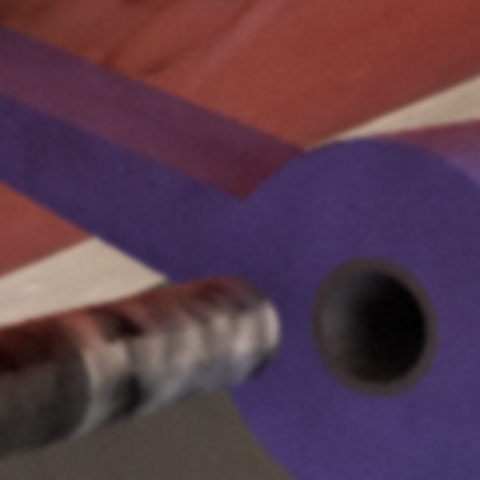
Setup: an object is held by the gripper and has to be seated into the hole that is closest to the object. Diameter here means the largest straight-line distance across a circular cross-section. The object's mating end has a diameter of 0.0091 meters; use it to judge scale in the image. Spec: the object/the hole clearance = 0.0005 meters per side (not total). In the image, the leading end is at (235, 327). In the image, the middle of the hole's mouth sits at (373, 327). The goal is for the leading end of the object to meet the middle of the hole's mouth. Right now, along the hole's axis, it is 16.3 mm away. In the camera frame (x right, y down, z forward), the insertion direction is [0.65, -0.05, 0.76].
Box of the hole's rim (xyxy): [322, 270, 425, 384]
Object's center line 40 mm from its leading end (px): (18, 388)
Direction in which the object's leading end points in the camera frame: [0.54, -0.01, 0.84]
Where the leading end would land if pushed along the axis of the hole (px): (327, 304)
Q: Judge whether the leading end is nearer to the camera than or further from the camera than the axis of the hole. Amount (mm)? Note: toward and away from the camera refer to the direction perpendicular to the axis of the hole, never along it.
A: Further, 3.8 mm
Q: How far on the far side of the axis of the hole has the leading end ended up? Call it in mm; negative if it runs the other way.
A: 3.8
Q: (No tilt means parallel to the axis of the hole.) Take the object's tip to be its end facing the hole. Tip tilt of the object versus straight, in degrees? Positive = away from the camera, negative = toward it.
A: +8°
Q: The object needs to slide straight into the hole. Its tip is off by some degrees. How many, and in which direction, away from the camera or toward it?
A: 8 degrees, away from the camera.
